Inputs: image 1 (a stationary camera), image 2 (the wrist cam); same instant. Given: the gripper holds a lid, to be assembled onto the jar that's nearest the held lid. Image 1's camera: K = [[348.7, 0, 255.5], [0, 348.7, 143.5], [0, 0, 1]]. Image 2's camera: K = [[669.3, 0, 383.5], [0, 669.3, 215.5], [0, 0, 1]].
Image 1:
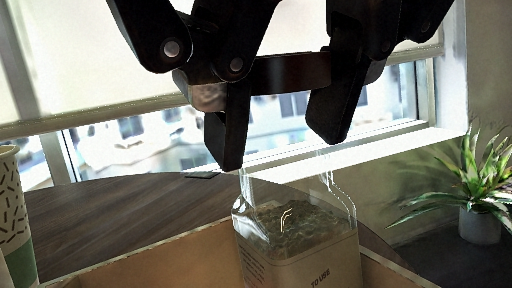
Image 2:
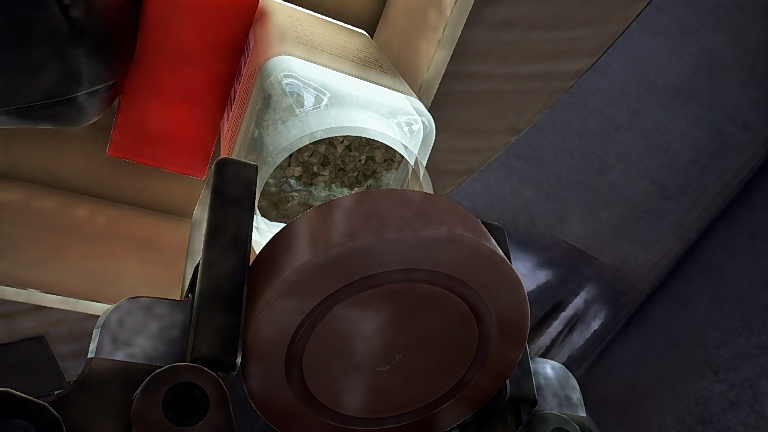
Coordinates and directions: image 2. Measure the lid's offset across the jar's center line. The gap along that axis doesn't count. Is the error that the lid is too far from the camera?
Yes
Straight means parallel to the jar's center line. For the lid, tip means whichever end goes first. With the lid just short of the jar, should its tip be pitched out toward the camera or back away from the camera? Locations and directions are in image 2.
Back away from the camera
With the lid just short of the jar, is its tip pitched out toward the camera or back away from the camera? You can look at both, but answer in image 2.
Out toward the camera
